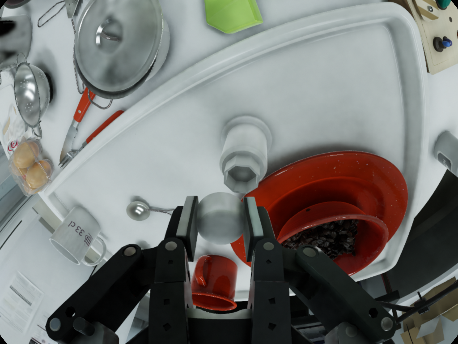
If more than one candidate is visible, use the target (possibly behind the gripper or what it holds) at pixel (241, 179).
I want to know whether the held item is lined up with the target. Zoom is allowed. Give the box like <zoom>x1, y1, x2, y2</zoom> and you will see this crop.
<zoom>170, 150, 280, 260</zoom>
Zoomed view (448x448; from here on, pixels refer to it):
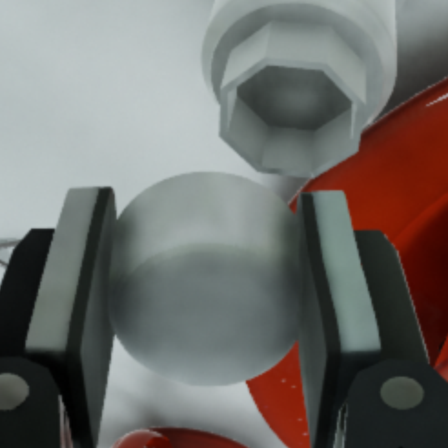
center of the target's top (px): (290, 121)
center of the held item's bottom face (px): (207, 259)
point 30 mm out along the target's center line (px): (272, 247)
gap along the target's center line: 21.9 mm
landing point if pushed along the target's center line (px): (227, 172)
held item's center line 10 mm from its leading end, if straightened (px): (197, 306)
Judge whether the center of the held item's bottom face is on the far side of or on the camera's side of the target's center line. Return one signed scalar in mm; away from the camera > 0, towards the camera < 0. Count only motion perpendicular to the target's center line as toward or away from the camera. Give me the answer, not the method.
14.0
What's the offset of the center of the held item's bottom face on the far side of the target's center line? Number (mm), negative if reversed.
14.0
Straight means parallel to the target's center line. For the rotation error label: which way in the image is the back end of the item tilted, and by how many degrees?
Right, 7°
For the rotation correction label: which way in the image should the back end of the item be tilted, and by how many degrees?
Left, 7°
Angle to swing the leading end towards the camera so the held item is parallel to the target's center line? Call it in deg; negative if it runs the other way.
14
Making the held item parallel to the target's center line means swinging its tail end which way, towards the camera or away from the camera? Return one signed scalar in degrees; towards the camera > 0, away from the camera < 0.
-14
